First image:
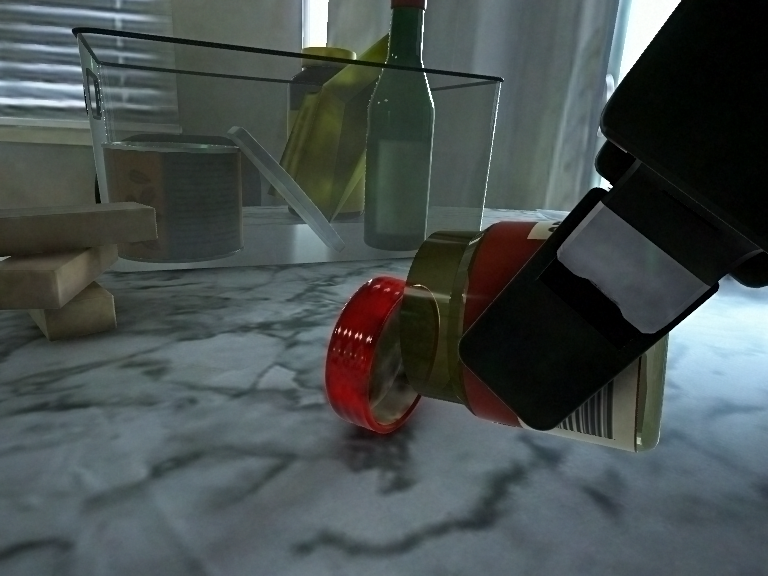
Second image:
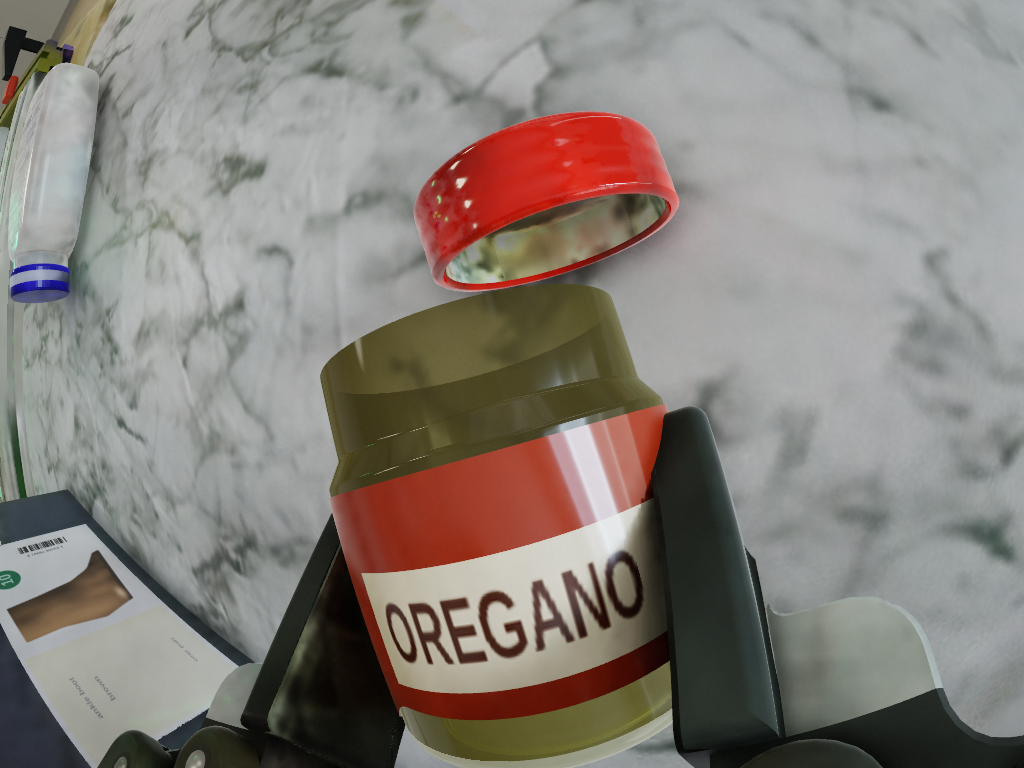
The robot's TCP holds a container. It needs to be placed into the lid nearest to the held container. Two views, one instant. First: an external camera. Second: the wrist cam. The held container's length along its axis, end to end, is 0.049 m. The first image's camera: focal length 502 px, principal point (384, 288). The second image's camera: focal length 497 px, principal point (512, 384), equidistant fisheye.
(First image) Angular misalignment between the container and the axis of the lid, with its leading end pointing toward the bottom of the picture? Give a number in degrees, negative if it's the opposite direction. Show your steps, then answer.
Leading end at (439, 313)
30 mm back along its center line: (568, 327)
If it were straight, that would be at (566, 344)
The difference has a component of 16.6 px toward the top of the picture
At about 4.68 px/mm, that's 16.6 / 4.68 = 3.5 mm
Its back end leans asin(3.5 / 30) = 7° that way, so its leading end points toward the bottom of the picture
Answer: 7

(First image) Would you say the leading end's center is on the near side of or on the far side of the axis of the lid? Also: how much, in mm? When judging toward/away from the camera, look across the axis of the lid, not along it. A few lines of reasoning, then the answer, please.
The first image: leading end at (439, 313), lid at (406, 359)
The second image: leading end at (468, 348), lid at (558, 246)
Let g be the gap along the axis, d the offset away from the first image's camera, and s the offset downward in the first image
s ≈ -13.8 mm
In the first image it looks 4.4 mm out along the axis: 0.91 g + 0.42 d + 0.02 s = 4.4
In the second image it looks -15.6 mm across the axis (right is positive): 0.97 d - 0.24 s = -15.6
Solving: g = 14.1 mm, d = -19.5 mm
Answer: Near side, 19.5 mm
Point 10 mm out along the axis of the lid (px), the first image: (438, 368)
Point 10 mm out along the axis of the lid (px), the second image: (577, 301)
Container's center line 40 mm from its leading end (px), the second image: (551, 633)
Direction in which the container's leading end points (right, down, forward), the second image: [-0.27, -0.95, 0.16]
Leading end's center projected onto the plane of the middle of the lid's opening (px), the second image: (440, 251)
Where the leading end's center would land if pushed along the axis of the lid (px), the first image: (389, 301)
